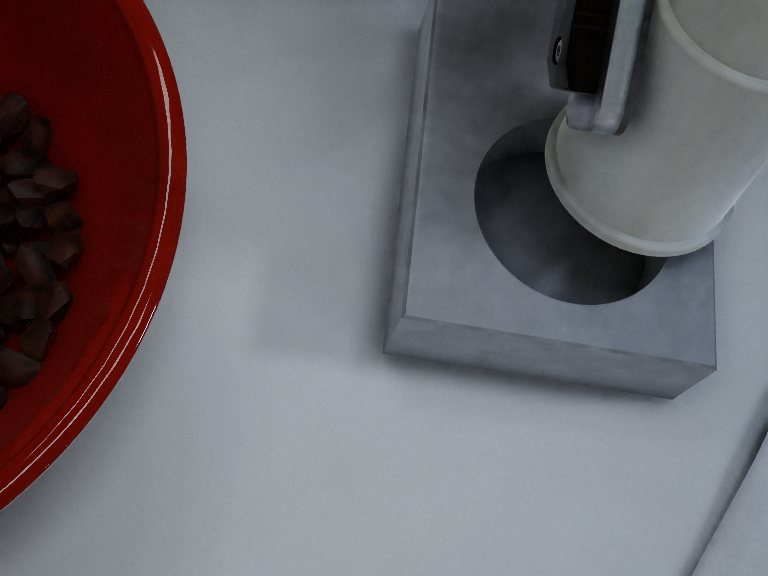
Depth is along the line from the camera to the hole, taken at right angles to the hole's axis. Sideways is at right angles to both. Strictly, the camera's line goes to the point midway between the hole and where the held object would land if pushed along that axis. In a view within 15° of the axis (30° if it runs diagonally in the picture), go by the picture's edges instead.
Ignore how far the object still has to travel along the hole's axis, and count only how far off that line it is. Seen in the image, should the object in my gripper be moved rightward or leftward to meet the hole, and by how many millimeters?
Leftward, 6.4 mm
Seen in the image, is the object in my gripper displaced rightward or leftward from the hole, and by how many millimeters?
Rightward, 6.4 mm
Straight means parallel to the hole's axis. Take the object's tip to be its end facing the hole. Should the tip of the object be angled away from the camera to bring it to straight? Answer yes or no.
yes
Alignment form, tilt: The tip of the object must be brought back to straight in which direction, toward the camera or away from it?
The tip must be brought back 6° away from the camera.
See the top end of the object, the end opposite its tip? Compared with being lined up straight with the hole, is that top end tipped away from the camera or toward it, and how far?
Away from the camera, 6 degrees.
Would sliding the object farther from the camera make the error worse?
Yes
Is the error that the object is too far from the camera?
Yes
